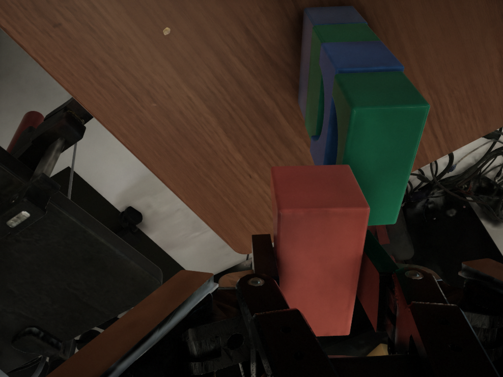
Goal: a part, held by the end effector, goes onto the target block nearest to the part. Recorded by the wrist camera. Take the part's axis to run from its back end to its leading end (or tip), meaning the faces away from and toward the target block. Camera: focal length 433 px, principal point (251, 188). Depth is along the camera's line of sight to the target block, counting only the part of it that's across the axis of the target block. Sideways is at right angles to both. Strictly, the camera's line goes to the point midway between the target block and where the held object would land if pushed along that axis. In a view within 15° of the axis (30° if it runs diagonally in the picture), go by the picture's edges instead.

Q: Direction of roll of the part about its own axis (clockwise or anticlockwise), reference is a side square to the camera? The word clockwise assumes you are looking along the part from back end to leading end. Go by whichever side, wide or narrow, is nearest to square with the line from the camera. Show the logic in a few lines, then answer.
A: Across its leading end, its midline runs from (269, 230) to (341, 228)
Square to the camera, that would run from (270, 237) to (341, 221)
So it's rolled about 14° clockwise
Answer: clockwise

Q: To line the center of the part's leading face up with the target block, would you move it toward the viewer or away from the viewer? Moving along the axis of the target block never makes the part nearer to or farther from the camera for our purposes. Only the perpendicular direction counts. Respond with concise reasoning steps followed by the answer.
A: Leading end at (305, 229), target block at (377, 173)
Gap along the axis ≈ 8.8 mm
Pushed straight on, it lands at (301, 214)
Its miss has a component of 12.9 px away from the viewer
Scale that way ≈ 1.78 px/mm
Offset = 12.9 / 1.78 = 7.2 mm
Answer: toward

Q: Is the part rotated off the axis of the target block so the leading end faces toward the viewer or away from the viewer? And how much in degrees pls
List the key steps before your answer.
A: Leading end at (305, 229)
20 mm back along its center line: (313, 262)
If it were straight, that would be at (315, 267)
The difference has a component of 5.1 px toward the viewer
At about 1.77 px/mm, that's 5.1 / 1.77 = 2.9 mm
Its back end leans asin(2.9 / 20) = 8° that way, so its leading end points away from the viewer
Answer: away, 8°
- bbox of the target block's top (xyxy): [332, 104, 432, 229]
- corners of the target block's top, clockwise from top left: (352, 108), (432, 104), (396, 225), (332, 229)
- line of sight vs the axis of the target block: 43°
